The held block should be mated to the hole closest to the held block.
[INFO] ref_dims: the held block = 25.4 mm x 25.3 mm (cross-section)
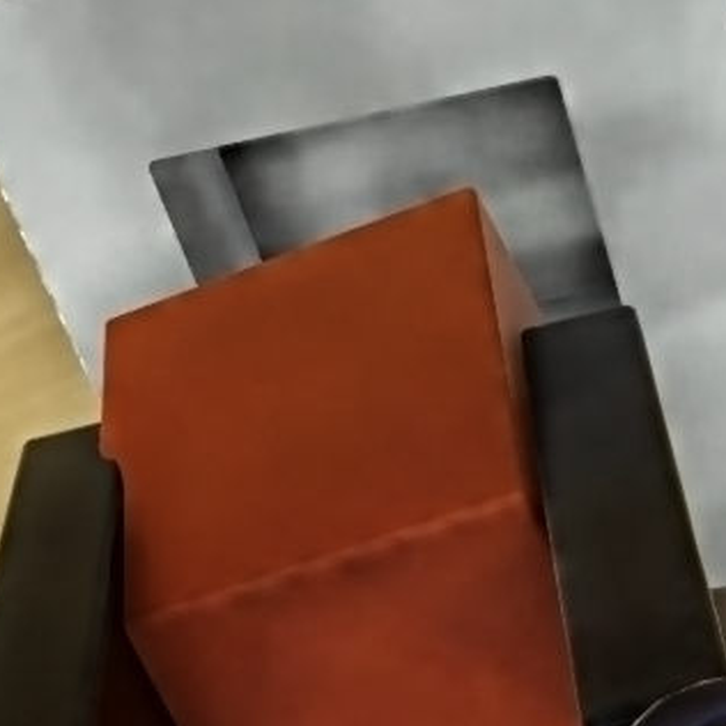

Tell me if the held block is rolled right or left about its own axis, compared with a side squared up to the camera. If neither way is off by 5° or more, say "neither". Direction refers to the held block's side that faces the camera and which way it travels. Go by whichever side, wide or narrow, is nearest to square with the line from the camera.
Left
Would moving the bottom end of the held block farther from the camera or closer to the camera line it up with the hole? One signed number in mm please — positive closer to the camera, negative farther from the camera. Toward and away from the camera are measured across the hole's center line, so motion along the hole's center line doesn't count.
0
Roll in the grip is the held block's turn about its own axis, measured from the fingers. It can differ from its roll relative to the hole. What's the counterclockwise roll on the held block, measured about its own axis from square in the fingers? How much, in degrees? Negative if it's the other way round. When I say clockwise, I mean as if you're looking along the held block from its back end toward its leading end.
9
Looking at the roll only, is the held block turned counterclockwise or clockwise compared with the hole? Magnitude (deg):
Counterclockwise, 7°
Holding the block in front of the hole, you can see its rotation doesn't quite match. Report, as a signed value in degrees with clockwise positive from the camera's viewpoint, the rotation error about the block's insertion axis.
-7 degrees
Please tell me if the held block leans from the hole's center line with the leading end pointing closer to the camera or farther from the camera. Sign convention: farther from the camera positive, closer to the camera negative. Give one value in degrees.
-6
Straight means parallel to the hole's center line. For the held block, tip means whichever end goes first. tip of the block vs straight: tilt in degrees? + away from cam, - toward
-6°
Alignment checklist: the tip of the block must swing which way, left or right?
right
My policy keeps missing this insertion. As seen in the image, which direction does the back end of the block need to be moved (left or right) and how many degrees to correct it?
Left, 8 degrees
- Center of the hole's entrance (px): x=405, y=288
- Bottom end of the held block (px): x=364, y=380
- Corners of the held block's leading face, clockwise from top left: x=101, y=317, x=472, y=180, x=608, y=437, x=271, y=551
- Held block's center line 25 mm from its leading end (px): x=393, y=693
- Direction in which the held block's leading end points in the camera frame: [-0.06, -0.65, 0.76]
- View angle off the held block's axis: 45°
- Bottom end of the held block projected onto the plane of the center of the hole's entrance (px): x=374, y=288
